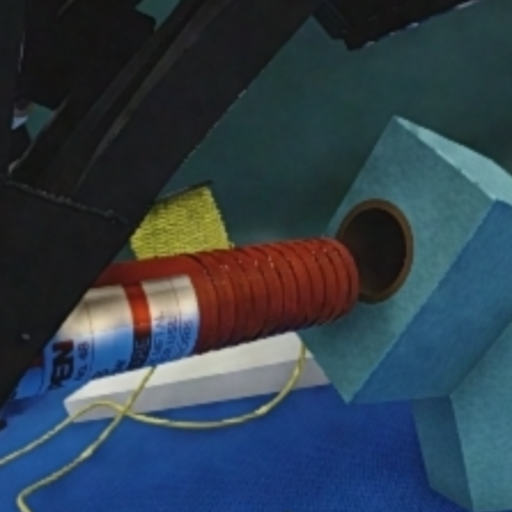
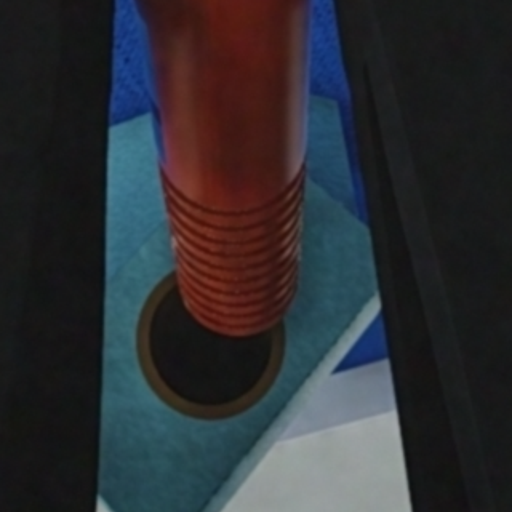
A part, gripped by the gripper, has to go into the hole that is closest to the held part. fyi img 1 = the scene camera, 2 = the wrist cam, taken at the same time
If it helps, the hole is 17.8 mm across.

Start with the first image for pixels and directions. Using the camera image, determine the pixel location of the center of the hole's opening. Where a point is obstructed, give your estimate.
[371, 251]
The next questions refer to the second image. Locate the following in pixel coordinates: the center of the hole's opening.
[210, 336]
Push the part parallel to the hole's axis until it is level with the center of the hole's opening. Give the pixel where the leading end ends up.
[239, 291]
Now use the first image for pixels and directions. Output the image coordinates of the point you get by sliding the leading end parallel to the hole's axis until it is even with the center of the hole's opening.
[355, 282]
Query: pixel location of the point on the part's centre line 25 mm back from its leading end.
[234, 296]
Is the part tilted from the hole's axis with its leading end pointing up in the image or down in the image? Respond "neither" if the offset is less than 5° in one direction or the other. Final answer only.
up
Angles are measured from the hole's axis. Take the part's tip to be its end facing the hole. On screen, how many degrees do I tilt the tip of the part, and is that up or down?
10.7°, down
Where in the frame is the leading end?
[329, 279]
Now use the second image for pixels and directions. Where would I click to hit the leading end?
[238, 277]
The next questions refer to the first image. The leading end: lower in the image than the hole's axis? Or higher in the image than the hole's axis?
lower
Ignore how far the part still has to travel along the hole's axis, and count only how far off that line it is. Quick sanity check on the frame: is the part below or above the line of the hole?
Below
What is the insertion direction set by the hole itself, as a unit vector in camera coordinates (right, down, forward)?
[0.85, -0.01, 0.53]
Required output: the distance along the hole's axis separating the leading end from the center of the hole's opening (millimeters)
8.3 mm
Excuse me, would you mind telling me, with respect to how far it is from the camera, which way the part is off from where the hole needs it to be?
Too far from the camera
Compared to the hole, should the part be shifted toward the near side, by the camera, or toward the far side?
Toward the near side, 3.1 mm.
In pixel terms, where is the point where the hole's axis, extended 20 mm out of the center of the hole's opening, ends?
[303, 239]
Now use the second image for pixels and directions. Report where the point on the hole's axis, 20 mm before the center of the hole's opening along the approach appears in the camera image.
[203, 307]
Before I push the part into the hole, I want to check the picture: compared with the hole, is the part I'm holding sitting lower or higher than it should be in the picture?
higher
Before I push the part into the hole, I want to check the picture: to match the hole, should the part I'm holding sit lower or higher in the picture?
lower
